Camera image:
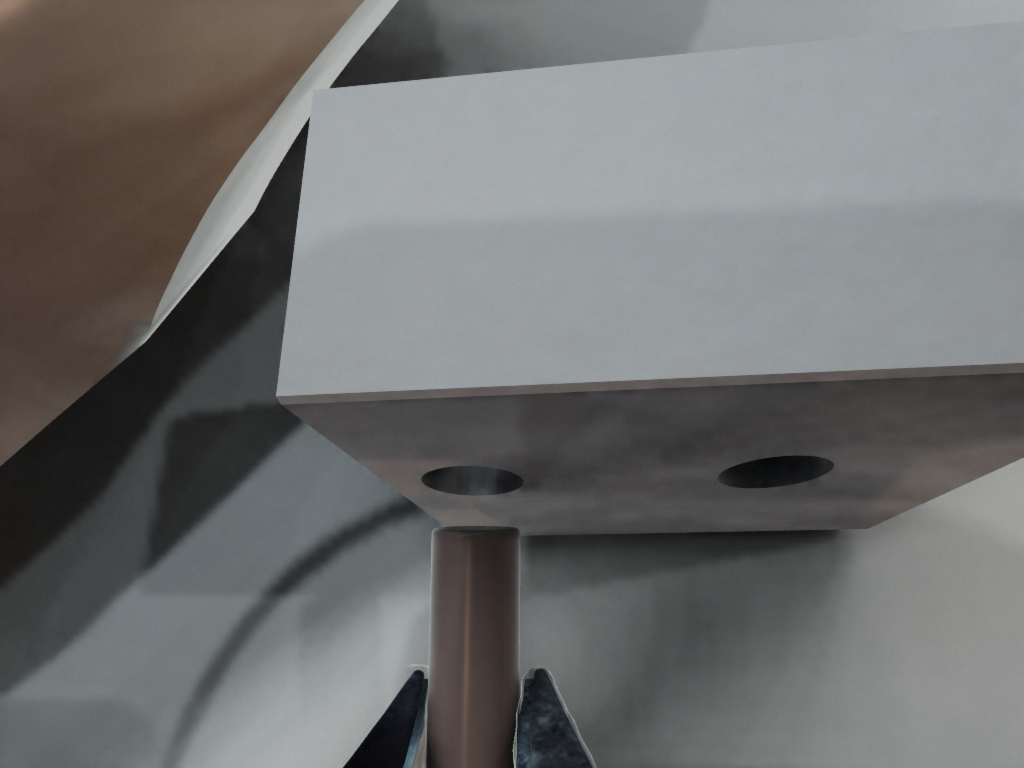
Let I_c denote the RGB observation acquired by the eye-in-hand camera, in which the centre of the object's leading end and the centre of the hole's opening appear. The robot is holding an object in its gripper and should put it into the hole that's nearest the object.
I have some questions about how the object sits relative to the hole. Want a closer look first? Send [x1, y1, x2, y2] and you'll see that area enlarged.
[240, 248, 760, 768]
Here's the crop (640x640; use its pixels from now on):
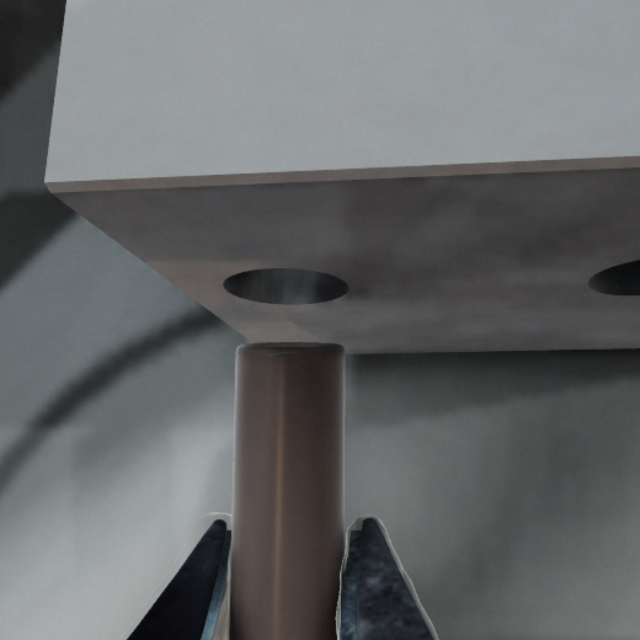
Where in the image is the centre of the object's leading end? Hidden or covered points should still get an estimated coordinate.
(291, 344)
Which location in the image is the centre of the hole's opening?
(286, 288)
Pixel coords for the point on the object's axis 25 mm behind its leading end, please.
(288, 583)
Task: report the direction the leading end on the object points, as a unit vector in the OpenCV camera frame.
[0.00, -0.99, 0.16]
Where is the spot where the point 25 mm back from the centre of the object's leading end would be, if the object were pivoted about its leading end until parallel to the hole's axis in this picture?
(286, 593)
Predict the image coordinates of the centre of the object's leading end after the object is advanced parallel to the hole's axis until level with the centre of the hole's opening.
(291, 292)
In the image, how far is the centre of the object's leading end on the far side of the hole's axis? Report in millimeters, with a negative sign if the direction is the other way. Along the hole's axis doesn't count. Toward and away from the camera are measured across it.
2.1
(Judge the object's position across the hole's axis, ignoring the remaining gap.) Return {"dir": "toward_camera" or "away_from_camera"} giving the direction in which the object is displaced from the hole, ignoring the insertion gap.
{"dir": "away_from_camera"}
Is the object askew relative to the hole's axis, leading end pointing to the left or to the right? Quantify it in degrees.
0°
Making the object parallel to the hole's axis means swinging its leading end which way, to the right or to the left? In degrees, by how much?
0°
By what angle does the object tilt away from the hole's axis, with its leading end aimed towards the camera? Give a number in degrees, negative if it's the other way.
11
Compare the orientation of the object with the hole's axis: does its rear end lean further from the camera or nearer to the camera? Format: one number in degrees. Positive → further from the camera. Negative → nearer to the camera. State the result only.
11
